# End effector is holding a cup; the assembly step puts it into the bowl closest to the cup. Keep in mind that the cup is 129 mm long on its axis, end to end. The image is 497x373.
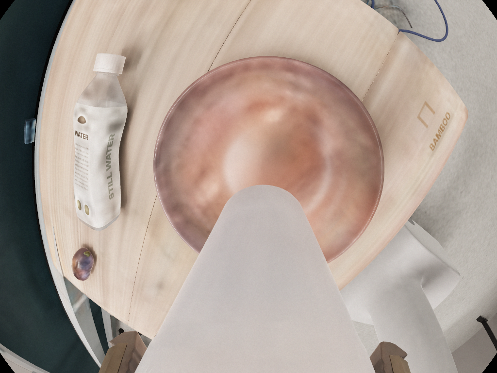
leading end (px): [263, 218]
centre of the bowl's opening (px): [266, 187]
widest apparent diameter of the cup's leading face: 79 px
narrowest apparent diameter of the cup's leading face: 60 px
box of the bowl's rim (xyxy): [156, 60, 380, 276]
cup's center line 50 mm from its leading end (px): [262, 273]
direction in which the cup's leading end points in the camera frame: [0.06, -0.54, 0.84]
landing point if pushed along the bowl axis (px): [264, 206]
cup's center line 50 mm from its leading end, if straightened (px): [256, 262]
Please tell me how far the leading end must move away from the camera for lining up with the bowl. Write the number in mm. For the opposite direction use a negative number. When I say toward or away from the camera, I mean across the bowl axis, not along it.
-17.1
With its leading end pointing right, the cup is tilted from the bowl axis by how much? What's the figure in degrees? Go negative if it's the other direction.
-5
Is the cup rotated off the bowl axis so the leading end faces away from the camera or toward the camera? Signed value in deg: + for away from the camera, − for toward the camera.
-11
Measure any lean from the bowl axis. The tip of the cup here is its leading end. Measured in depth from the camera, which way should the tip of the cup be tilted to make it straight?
Away from the camera
